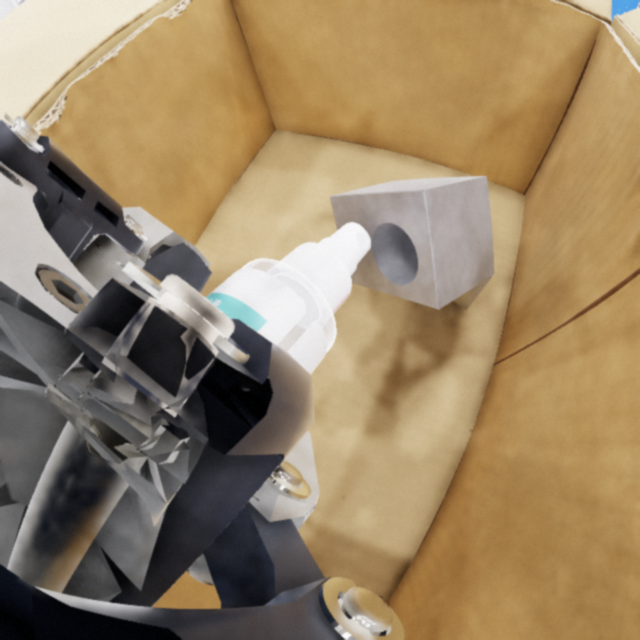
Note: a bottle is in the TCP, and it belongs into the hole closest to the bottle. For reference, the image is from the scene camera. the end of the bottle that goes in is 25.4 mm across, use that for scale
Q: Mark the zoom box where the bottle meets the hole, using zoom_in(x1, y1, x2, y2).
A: zoom_in(170, 110, 460, 400)
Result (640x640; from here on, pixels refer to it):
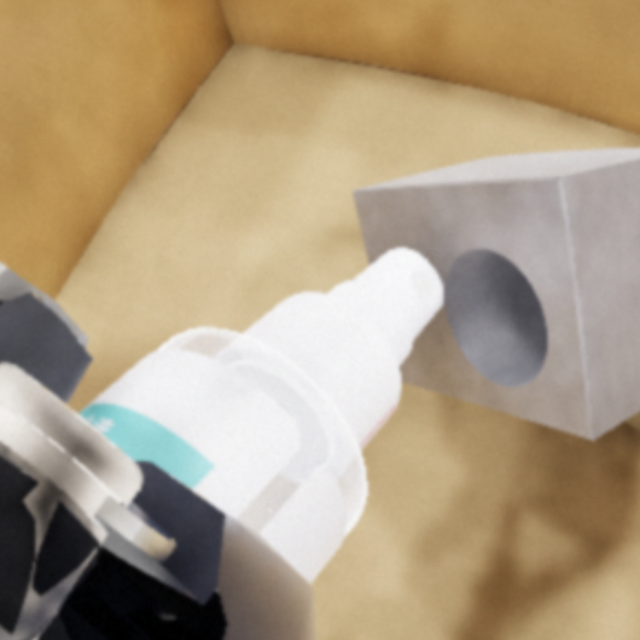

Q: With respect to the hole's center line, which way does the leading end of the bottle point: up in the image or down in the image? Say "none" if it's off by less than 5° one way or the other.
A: Up

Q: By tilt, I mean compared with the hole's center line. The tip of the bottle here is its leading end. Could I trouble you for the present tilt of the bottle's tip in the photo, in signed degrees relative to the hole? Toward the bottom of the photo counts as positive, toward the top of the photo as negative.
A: -17°

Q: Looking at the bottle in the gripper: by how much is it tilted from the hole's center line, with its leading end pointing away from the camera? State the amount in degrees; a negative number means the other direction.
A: 15

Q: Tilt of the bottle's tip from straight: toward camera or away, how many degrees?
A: Away, 15°

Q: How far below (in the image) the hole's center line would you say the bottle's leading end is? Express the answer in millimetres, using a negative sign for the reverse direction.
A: -12.2

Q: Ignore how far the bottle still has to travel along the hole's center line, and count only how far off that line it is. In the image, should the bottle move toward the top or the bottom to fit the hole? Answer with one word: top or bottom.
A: bottom
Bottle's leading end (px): (412, 280)
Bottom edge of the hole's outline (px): (518, 387)
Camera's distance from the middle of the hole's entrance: 13.4 cm

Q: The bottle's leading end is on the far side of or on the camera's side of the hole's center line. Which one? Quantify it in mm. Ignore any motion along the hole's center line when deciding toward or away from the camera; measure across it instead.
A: Far side, 10.7 mm
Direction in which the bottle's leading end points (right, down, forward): [0.55, -0.64, 0.54]
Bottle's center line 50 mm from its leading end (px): (251, 442)
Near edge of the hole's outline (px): (540, 304)
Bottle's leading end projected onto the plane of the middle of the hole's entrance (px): (437, 272)
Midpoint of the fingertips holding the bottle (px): (116, 628)
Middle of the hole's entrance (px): (493, 319)
